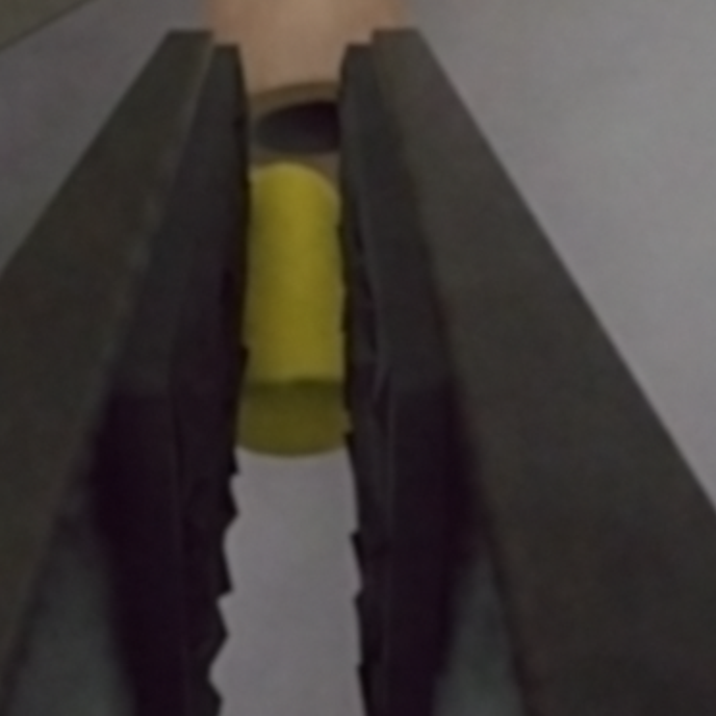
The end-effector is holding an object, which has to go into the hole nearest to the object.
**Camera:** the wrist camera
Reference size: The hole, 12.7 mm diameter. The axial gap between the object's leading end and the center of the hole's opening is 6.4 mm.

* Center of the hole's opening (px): [315, 129]
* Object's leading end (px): [281, 179]
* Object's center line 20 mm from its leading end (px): [297, 371]
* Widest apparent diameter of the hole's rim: 126 px
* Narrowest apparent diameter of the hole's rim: 53 px
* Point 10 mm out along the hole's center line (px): [324, 224]
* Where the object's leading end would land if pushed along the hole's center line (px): [277, 118]
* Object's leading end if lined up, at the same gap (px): [321, 189]
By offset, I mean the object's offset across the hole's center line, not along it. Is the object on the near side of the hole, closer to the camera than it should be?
Yes
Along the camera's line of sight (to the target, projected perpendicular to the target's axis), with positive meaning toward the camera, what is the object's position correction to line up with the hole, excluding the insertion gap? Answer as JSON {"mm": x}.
{"mm": -3.3}
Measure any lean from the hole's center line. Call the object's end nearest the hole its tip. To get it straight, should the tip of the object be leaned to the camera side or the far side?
Lean it 19° to the camera side.
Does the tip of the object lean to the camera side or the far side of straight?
It leans to the far side, by 19°.
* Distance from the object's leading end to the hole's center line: 0.50 cm
